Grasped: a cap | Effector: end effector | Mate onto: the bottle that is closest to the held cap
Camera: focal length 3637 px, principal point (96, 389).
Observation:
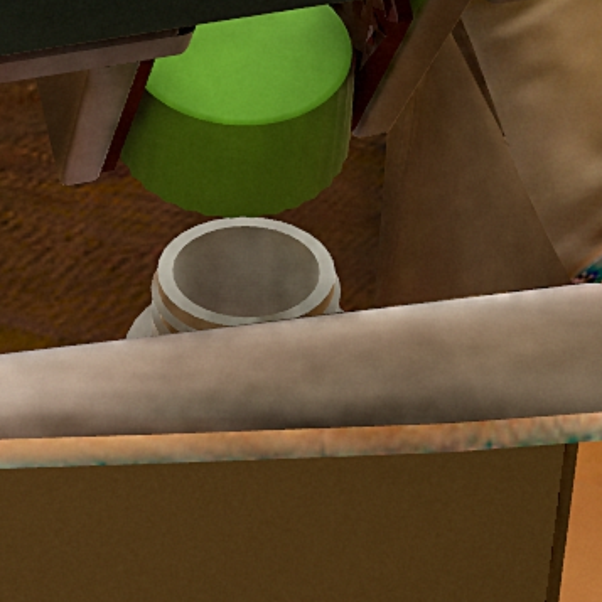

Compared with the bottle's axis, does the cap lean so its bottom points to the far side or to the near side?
Far side

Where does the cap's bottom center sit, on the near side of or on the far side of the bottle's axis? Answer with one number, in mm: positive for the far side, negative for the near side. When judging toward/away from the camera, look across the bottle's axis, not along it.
-4.1

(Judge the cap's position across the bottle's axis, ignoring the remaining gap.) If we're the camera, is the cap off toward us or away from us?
toward us

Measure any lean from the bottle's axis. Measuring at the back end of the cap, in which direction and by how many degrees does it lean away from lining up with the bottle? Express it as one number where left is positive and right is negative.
-2°

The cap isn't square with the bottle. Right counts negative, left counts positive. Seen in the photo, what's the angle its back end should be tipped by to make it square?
2°

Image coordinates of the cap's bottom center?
(232, 135)

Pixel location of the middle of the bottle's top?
(246, 270)

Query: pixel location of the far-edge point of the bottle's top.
(247, 216)

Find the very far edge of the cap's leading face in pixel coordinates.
(234, 55)

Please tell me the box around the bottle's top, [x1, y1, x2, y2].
[157, 217, 335, 326]

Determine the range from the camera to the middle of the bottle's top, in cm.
50.9 cm

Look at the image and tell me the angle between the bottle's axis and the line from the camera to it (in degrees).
52°

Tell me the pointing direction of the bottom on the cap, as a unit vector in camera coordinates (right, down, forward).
[-0.03, 0.67, 0.74]

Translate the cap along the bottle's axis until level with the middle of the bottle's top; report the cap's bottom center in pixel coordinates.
(229, 288)
